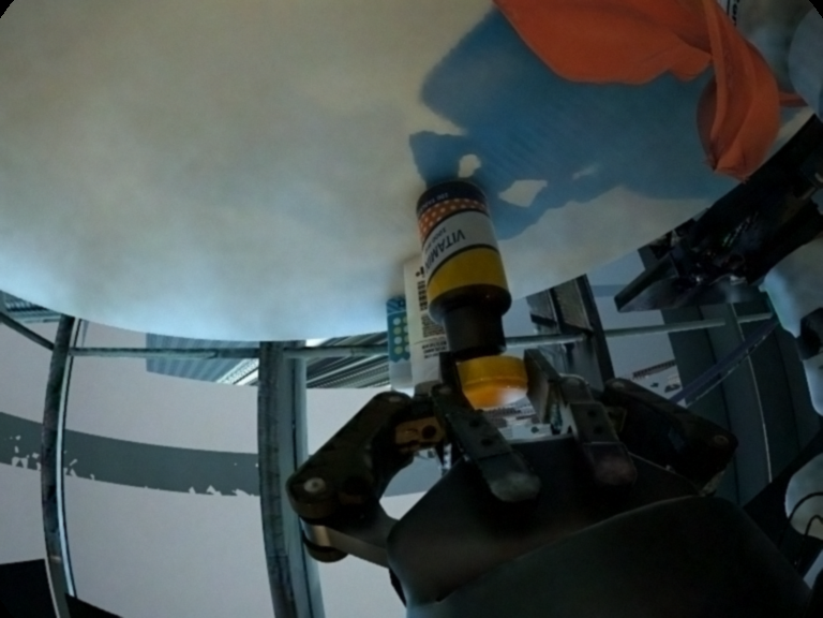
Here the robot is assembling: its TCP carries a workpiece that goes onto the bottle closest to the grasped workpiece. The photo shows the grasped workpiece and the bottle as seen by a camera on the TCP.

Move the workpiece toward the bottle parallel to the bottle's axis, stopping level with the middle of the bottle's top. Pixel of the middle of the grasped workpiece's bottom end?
[483, 350]
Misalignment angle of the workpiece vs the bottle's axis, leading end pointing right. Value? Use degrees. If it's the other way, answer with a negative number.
1
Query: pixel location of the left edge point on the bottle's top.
[448, 359]
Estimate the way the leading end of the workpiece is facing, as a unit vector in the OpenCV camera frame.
[-0.04, -0.86, 0.50]
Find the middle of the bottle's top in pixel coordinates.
[477, 354]
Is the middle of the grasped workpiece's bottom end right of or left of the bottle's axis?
right
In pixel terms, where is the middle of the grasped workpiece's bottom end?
[486, 370]
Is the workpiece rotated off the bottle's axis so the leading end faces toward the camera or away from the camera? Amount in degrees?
away, 7°
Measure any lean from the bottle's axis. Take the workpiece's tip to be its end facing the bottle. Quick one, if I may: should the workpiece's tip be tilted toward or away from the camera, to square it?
Toward
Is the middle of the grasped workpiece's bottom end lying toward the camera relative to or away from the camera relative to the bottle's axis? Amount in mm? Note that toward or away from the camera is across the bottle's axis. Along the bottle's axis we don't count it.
Unclear from this view: probably between 13.0 mm toward and 3.0 mm toward. A closer look or another angle would help.
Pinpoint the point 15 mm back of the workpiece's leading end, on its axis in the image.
[490, 398]
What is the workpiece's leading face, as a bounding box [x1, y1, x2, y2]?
[447, 355, 524, 383]
